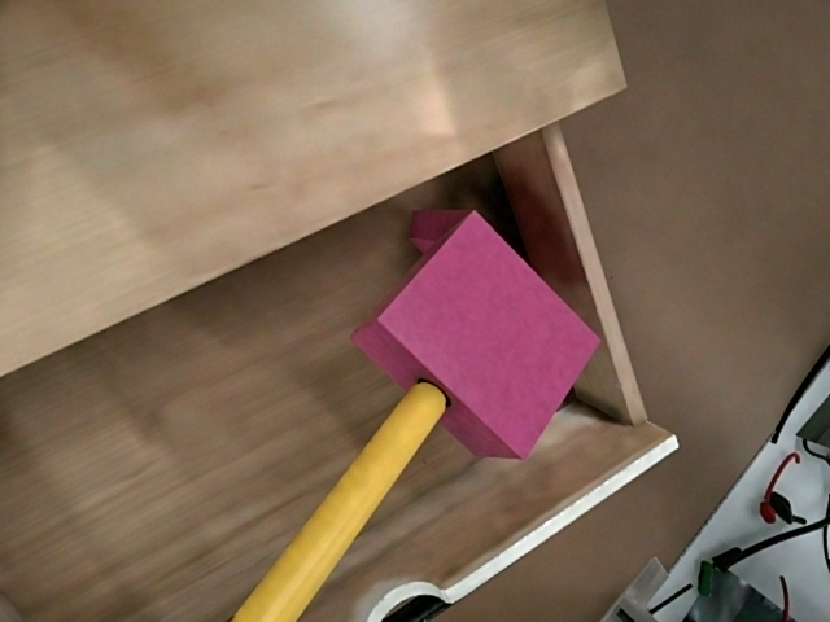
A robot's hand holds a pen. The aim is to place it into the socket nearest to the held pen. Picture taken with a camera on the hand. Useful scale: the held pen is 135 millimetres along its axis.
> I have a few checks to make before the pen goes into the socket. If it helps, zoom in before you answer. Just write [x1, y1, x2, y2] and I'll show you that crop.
[300, 350, 490, 540]
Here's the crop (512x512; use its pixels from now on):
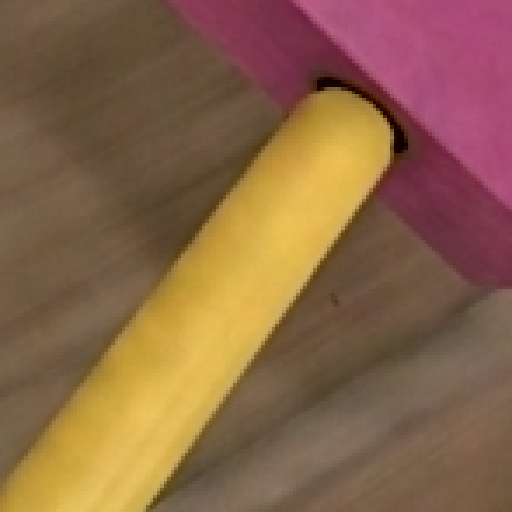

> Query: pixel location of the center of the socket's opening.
(361, 115)

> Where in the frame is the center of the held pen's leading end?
(356, 116)

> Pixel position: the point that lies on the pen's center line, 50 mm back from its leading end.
(134, 422)

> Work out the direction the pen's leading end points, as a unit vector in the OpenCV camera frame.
[0.55, -0.65, 0.53]

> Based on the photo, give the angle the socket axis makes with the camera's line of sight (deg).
71°

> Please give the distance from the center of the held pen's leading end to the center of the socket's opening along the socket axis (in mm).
1.2 mm

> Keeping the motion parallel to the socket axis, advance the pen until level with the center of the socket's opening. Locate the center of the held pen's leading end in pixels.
(361, 110)

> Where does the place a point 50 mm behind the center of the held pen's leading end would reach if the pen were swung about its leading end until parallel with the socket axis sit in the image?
(121, 422)

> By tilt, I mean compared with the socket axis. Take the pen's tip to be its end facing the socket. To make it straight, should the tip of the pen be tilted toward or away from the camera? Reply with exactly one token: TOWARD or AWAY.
TOWARD

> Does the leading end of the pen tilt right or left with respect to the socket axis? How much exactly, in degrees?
Left, 1°

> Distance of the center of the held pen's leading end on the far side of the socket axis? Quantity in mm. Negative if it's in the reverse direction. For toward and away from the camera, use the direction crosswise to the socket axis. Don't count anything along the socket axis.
-1.8
